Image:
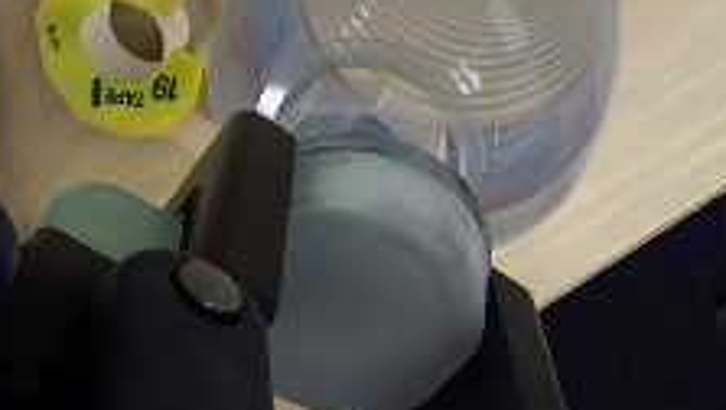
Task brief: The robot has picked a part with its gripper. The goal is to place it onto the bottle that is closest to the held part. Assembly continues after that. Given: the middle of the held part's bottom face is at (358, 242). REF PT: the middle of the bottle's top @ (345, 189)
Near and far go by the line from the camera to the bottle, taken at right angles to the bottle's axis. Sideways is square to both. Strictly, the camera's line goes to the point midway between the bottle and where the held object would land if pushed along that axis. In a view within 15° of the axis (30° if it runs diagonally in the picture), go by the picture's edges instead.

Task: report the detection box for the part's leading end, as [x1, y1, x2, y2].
[227, 130, 491, 343]
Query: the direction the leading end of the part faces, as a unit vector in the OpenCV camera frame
[0.09, -0.45, 0.89]
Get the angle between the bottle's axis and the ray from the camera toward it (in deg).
28.7 degrees
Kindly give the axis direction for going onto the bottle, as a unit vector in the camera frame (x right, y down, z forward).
[0.20, -0.29, 0.94]
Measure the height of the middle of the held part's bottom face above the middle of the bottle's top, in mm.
12 mm
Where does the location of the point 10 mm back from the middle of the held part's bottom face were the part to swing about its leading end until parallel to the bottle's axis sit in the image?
(336, 289)
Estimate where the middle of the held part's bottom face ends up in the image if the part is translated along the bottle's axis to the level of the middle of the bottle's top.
(380, 194)
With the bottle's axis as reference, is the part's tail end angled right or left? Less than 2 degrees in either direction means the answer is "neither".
right
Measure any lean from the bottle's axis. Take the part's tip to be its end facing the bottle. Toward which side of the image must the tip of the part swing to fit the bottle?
Right
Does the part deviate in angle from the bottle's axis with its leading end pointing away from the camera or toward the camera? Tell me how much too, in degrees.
toward, 6.7 degrees
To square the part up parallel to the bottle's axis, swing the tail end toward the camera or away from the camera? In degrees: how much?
toward, 6.7 degrees
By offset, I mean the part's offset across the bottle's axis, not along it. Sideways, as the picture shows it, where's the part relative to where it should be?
Too far right
